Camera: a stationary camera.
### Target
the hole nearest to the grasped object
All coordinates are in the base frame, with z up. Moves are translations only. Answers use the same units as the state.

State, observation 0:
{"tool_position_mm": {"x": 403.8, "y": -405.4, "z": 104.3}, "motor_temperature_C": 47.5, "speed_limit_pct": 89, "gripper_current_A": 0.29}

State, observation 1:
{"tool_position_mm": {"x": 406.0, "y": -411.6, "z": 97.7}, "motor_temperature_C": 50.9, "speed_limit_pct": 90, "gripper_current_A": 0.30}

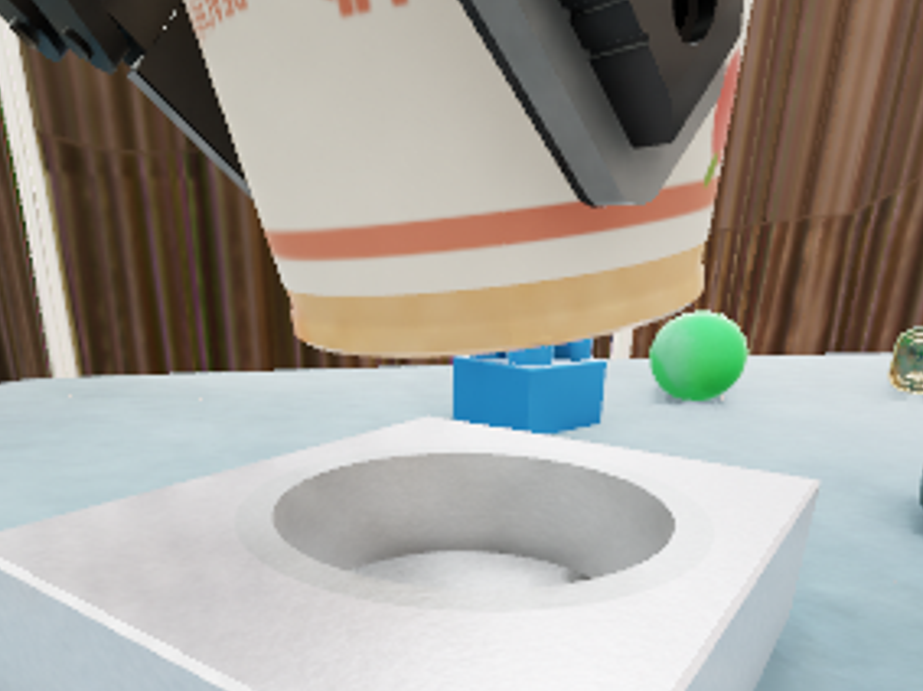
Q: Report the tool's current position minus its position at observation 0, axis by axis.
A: {"x": 2.2, "y": -6.2, "z": -6.6}
